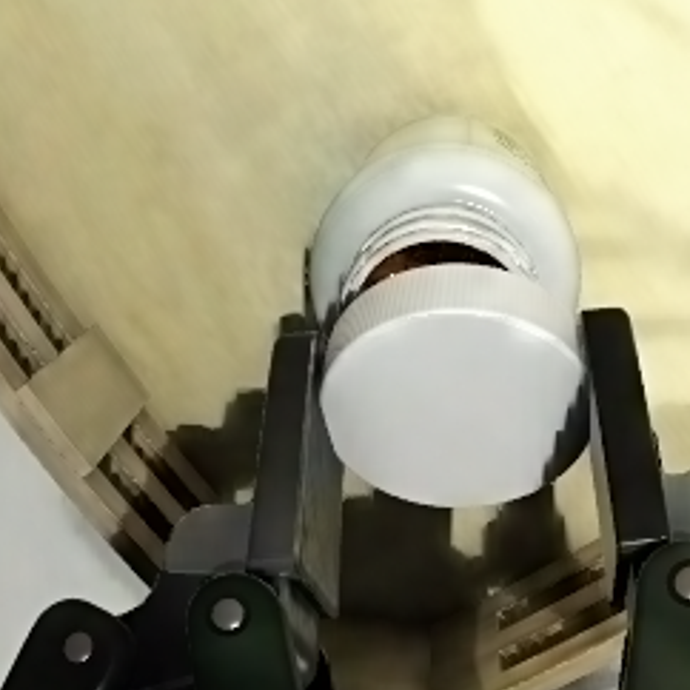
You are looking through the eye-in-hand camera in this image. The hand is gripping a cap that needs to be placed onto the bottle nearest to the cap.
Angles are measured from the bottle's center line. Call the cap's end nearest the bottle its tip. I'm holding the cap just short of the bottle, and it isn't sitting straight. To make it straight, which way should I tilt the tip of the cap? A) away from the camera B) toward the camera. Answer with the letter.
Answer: A
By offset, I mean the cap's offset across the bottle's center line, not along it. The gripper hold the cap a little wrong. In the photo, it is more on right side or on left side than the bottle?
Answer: Right side
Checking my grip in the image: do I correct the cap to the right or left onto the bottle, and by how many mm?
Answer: Left, 3 mm
